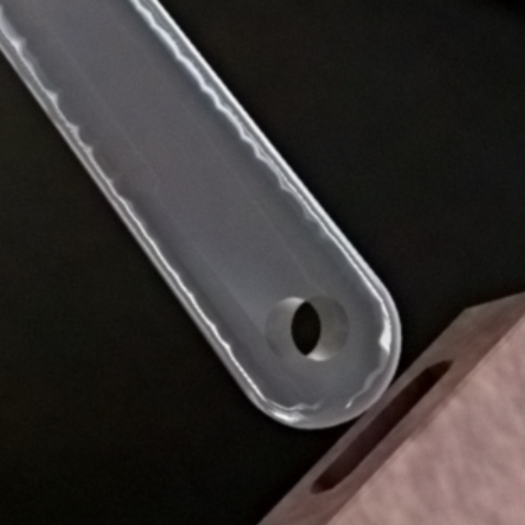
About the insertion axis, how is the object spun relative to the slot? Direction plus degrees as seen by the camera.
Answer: CW 3°

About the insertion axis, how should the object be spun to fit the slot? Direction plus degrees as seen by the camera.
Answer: CCW 3°

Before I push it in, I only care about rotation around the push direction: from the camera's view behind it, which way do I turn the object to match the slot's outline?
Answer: Counterclockwise

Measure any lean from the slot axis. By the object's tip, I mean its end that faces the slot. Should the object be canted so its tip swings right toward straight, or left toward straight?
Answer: Right

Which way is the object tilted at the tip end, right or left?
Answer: Left

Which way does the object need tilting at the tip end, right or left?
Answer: Right

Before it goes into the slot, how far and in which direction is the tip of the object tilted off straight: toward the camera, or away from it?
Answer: 8° away from the camera

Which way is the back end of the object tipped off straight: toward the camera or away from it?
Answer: The back end is tipped toward the camera.
